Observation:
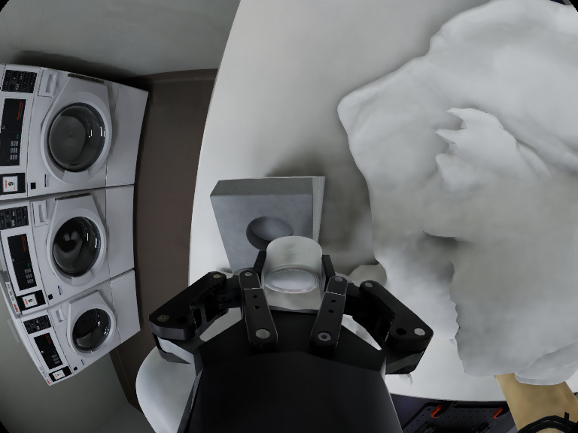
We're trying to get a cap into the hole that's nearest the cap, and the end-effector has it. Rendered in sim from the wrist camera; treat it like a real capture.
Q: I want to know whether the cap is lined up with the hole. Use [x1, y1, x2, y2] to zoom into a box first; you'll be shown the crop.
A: [220, 150, 390, 320]
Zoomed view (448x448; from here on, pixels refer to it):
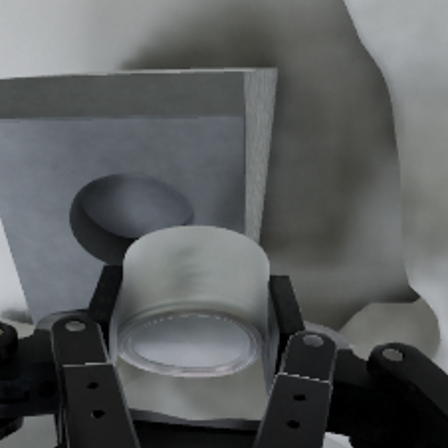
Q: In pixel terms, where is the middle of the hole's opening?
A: (132, 224)
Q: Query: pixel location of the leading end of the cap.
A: (196, 269)
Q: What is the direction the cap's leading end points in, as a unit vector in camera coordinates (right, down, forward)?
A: [0.05, -0.73, 0.68]
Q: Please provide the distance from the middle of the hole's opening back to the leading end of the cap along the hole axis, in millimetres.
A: 32.3 mm
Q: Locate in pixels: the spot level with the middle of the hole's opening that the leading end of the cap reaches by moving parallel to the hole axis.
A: (199, 201)
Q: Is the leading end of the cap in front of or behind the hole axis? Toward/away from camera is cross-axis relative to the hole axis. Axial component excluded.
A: in front
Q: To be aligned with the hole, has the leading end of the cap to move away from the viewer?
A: yes
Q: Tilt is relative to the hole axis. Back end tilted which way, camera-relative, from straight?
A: Away from the camera.
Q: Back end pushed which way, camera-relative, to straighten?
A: Toward the camera.
